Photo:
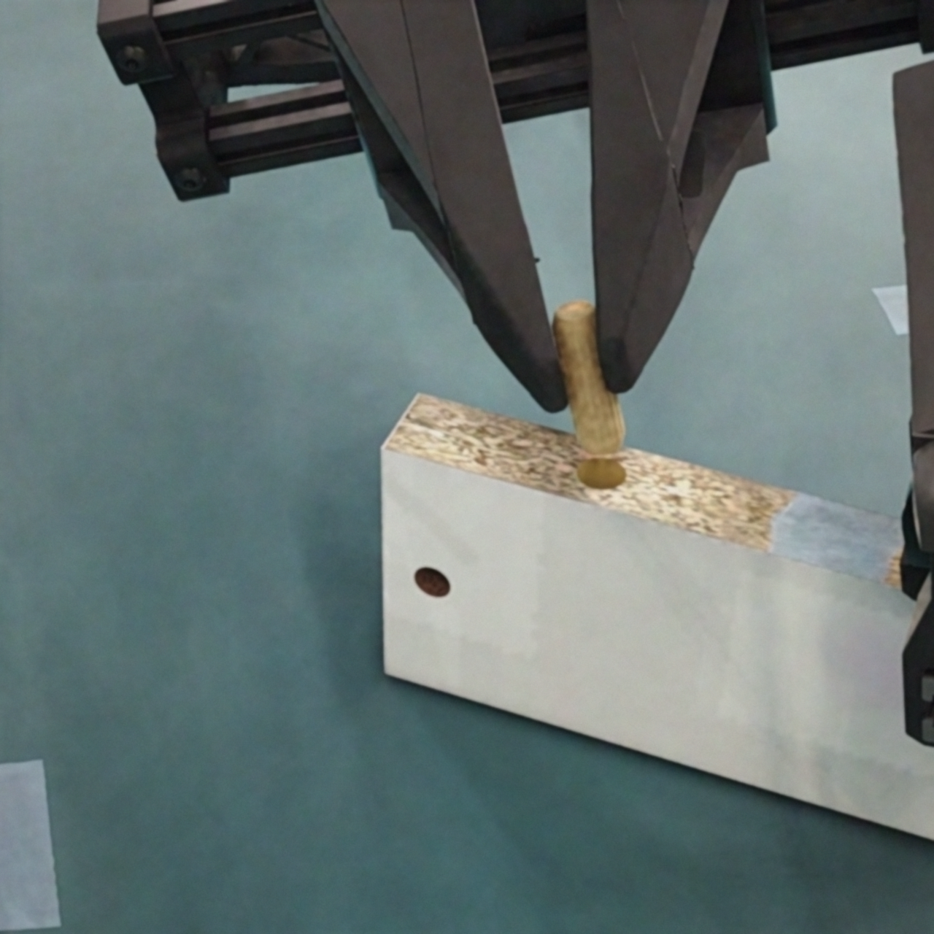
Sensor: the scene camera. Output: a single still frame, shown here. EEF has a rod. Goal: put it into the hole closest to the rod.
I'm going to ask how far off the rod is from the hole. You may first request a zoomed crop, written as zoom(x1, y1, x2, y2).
zoom(450, 260, 720, 530)
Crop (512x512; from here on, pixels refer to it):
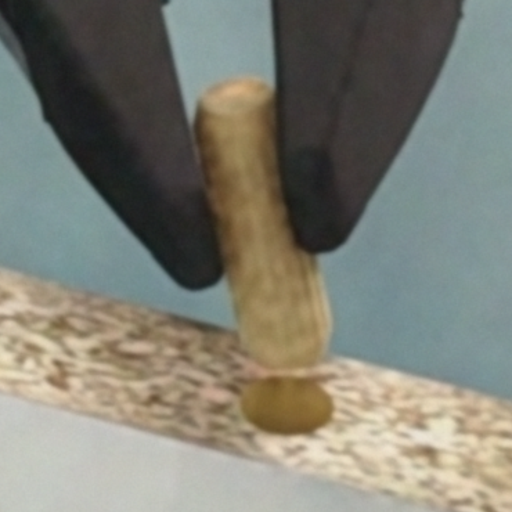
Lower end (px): (290, 354)
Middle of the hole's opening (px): (287, 406)
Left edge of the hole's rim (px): (238, 401)
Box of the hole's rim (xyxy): [239, 374, 335, 438]
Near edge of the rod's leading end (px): (286, 376)
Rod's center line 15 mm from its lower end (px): (256, 199)
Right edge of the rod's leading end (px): (333, 348)
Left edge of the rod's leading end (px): (248, 359)
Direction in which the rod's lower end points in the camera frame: [0.22, 0.84, 0.50]
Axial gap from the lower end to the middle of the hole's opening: 4.2 mm
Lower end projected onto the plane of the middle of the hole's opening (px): (287, 392)
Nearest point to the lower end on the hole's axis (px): (290, 368)
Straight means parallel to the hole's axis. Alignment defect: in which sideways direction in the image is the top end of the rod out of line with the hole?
Left
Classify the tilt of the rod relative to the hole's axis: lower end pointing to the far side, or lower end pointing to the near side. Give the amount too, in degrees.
9° to the near side
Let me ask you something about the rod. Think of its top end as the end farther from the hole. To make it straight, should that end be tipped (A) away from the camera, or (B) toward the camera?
B
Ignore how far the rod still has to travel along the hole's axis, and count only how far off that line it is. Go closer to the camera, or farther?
Closer.
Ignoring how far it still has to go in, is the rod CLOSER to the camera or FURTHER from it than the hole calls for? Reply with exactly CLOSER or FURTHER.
FURTHER
